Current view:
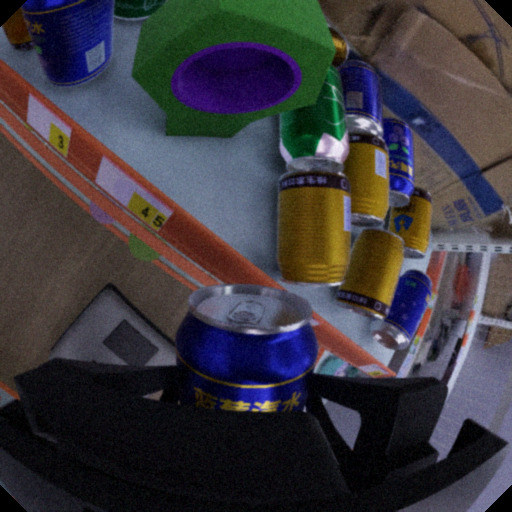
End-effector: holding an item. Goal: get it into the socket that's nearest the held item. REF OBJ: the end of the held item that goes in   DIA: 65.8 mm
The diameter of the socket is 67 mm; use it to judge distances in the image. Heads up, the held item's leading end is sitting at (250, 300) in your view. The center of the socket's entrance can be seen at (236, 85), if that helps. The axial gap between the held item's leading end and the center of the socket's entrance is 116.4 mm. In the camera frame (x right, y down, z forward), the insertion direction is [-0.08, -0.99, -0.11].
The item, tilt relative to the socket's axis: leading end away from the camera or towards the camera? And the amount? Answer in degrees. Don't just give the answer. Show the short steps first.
If it were straight, the item would be seen about 107° from end-on
It's seen about 109° from end-on
Its tail end leans 109 - 107 = 2° away from the camera, so its leading end points towards the camera
Final answer: towards, 2 degrees
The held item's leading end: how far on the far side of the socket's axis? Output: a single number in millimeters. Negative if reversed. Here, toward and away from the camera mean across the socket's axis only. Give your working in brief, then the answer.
Leading end at (250, 300), socket at (236, 85)
Gap along the axis ≈ 116.4 mm
Pushed straight in, it lands at (232, 61)
Its miss has a component of 23.2 px towards the camera
Scale that way ≈ 1.04 px/mm
Offset = 23.2 / 1.04 = 22.3 mm
Final answer: -22.3
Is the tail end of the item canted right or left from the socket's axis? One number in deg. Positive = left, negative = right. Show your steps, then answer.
Leading end at (250, 300)
50 mm back along its center line: (242, 388)
If it were straight, that would be at (259, 390)
The difference has a component of 16.6 px left
At about 1.94 px/mm, that's 16.6 / 1.94 = 8.6 mm
Its tail end leans asin(8.6 / 50) = 10° that way, so its leading end points right
Final answer: 10
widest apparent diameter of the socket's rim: 116 px
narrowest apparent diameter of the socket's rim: 63 px
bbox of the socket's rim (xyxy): [178, 47, 294, 111]
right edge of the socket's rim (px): (293, 83)
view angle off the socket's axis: 55 degrees
